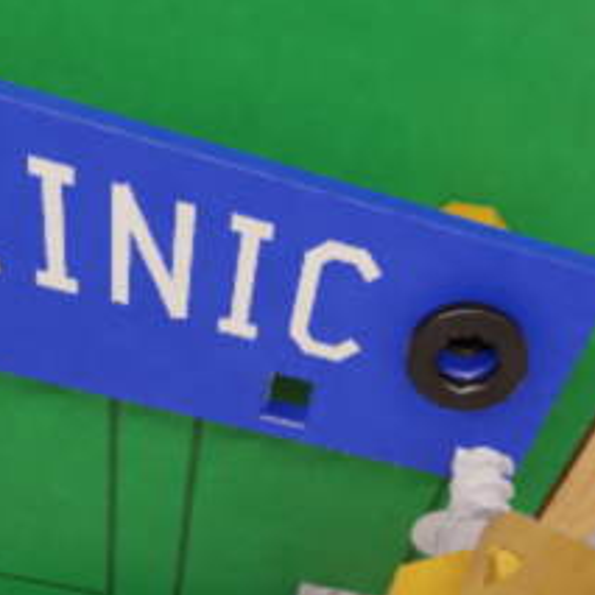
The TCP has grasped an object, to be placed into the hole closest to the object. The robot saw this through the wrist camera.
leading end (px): (483, 458)
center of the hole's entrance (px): (467, 364)
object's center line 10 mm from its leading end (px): (480, 503)
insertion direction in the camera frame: [0.04, -0.64, 0.77]
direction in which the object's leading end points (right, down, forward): [0.11, -0.67, 0.73]
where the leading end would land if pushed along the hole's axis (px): (478, 374)
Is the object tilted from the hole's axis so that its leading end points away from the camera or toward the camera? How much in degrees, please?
2.3 degrees toward
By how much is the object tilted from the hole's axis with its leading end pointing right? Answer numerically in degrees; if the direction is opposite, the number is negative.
4.8
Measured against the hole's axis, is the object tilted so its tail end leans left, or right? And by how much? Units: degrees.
4.8 degrees left
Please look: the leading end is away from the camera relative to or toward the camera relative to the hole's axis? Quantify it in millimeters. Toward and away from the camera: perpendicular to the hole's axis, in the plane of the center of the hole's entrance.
2.6 mm away
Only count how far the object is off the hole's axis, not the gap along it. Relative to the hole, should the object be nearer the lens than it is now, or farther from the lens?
Nearer
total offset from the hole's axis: 3.3 mm
